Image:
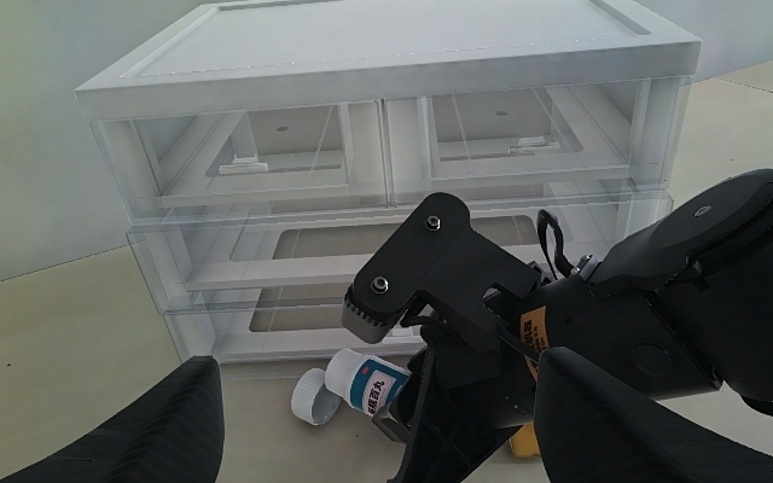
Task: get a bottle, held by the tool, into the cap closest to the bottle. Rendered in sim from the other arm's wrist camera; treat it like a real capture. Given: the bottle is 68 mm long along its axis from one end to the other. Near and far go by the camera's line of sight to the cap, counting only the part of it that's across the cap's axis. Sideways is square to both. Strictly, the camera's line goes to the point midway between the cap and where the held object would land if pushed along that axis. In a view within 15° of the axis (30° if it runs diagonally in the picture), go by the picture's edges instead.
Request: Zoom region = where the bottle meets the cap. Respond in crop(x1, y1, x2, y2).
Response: crop(260, 290, 430, 460)
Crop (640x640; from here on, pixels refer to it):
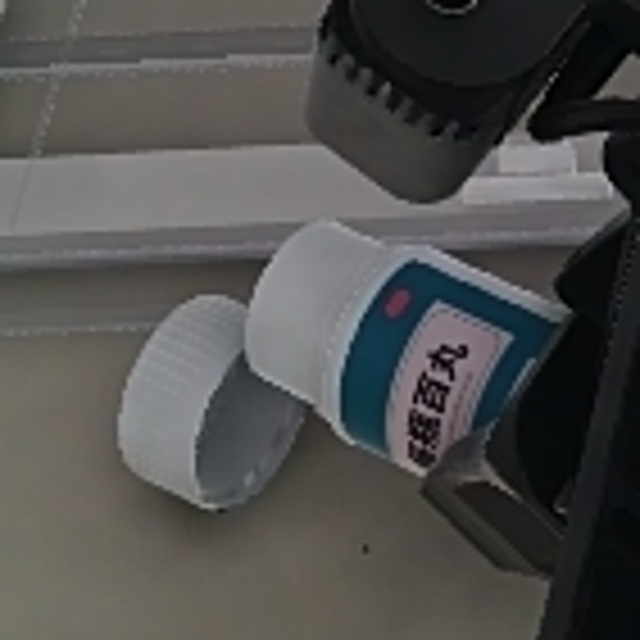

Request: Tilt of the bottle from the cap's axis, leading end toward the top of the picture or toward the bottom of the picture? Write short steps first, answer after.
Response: Leading end at x=299, y=299
30 mm back along its center line: x=430, y=362
If it were straight, that would be at x=434, y=357
The difference has a component of 6.0 px toward the bottom of the picture
At about 5.81 px/mm, that's 6.0 / 5.81 = 1.0 mm
Its tail end leans asin(1.0 / 30) = 2° that way, so its leading end points toward the top of the picture
So: up

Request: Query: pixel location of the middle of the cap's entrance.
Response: x=254, y=418

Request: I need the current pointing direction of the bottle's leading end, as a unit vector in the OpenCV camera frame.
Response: [-0.82, -0.25, 0.52]

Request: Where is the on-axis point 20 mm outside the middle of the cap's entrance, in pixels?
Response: x=341, y=459

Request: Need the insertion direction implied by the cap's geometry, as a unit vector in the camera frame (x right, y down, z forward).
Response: [-0.84, -0.23, 0.49]

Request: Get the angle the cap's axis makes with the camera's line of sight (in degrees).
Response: 60°

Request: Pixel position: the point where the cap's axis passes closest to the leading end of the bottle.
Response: x=266, y=424

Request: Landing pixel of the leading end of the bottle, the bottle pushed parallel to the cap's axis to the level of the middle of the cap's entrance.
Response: x=287, y=294

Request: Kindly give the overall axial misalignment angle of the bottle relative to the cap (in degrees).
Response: 2°
